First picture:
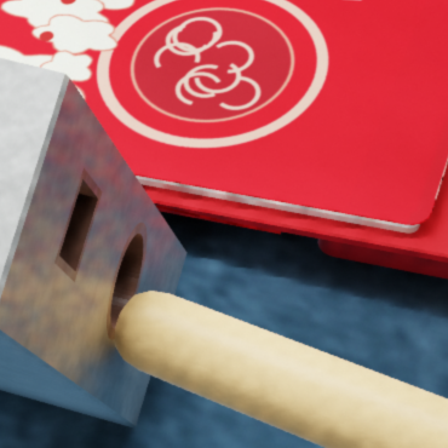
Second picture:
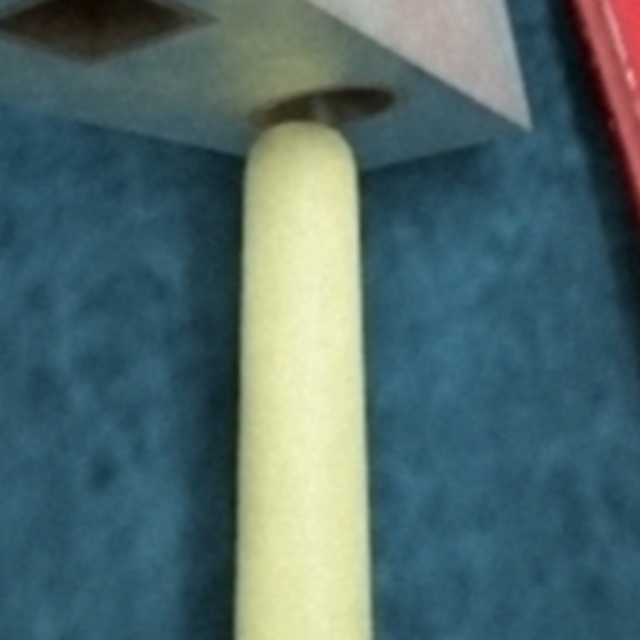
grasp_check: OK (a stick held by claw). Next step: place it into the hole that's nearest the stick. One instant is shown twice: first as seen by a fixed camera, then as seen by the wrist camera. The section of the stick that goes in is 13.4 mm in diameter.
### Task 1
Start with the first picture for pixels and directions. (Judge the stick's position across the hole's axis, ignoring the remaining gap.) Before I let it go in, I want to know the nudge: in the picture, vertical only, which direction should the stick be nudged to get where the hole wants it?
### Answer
Up
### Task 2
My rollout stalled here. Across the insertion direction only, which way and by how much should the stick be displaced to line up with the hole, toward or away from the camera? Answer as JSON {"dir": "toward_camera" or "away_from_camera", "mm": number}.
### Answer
{"dir": "toward_camera", "mm": 2.5}
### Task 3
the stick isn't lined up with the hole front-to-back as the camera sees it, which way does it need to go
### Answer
forward, toward the camera
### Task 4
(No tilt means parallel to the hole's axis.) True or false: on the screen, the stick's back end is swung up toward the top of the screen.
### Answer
False
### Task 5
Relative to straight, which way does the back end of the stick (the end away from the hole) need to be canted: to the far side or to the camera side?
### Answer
Far side
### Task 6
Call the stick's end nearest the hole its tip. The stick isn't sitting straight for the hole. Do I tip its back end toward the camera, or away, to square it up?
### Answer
Away
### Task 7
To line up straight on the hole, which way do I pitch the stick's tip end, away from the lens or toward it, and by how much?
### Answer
Toward the lens, 4°
